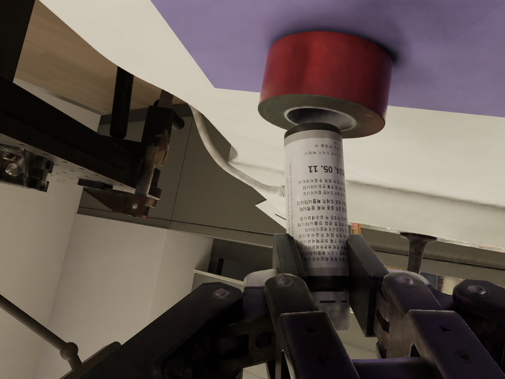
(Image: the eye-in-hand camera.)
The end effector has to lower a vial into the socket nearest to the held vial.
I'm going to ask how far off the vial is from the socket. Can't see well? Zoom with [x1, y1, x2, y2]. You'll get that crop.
[160, 30, 450, 320]
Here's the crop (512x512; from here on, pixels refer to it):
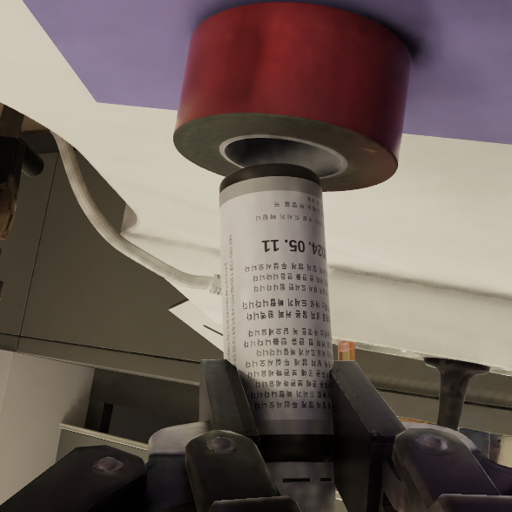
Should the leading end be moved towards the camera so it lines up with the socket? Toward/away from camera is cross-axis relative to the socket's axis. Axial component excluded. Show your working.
Leading end at (269, 180), socket at (282, 159)
Gap along the axis ≈ 4.8 mm
Pushed straight in, it lands at (272, 160)
Its miss has a component of 3.3 px away from the camera
Scale that way ≈ 1.34 px/mm
Offset = 3.3 / 1.34 = 2.5 mm
So: yes
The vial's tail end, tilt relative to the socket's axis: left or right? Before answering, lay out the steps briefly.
Leading end at (269, 180)
50 mm back along its center line: (279, 394)
If it were straight, that would be at (233, 392)
The difference has a component of 44.9 px right
At about 4.54 px/mm, that's 44.9 / 4.54 = 9.9 mm
Its tail end leans asin(9.9 / 50) = 11° that way, so its leading end points left
So: right
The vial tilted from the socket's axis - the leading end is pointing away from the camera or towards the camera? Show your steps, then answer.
If it were straight, the vial would be seen about 74° from end-on
It's seen about 69° from end-on
Its tail end leans 74 - 69 = 5° towards the camera, so its leading end points away from the camera
So: away
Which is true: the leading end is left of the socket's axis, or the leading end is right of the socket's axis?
left
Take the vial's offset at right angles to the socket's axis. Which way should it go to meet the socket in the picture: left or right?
Right
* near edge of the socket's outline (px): (286, 139)
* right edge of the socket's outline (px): (341, 167)
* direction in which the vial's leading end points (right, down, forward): [-0.01, -0.97, 0.24]
